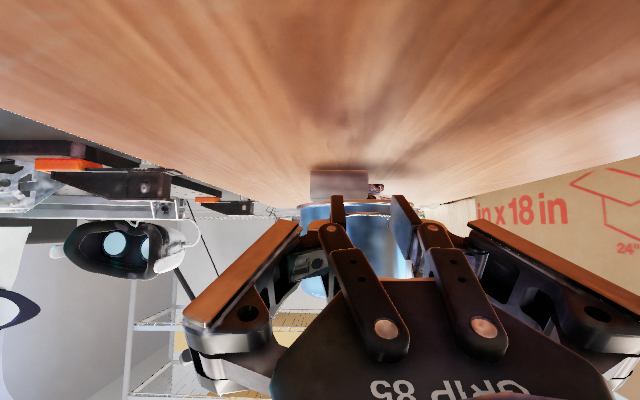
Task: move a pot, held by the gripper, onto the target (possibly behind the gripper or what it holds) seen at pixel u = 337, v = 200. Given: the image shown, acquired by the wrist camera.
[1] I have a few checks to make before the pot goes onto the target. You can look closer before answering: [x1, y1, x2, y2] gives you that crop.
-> [300, 120, 480, 300]
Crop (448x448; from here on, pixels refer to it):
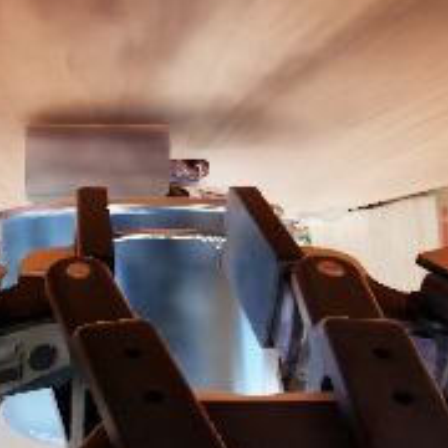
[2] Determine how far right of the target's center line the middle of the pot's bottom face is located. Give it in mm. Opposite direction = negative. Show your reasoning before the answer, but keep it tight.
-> Leading end at (133, 213), target at (93, 199)
Gap along the axis ≈ 5.2 mm
Pushed straight on, it lands at (133, 198)
Its miss has a component of 39.8 px right
Scale that way ≈ 2.93 px/mm
Offset = 39.8 / 2.93 = 13.6 mm
Answer: 13.6
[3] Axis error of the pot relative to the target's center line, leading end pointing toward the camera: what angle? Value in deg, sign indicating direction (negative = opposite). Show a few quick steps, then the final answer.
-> If it were straight, the pot would be seen about 85° from end-on
It's seen about 85° from end-on
Its rear end leans 85 - 85 = 0°
Answer: 0
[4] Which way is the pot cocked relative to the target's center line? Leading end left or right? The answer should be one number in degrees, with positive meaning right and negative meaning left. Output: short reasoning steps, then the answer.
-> Leading end at (133, 213)
30 mm back along its center line: (135, 303)
If it were straight, that would be at (134, 303)
The difference has a component of 1.2 px right
At about 3.01 px/mm, that's 1.2 / 3.01 = 0.4 mm
Its rear end leans asin(0.4 / 30) = 1° that way, so its leading end points left
Answer: -1
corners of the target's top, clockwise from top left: (23, 194), (170, 195), (154, 204), (25, 204)
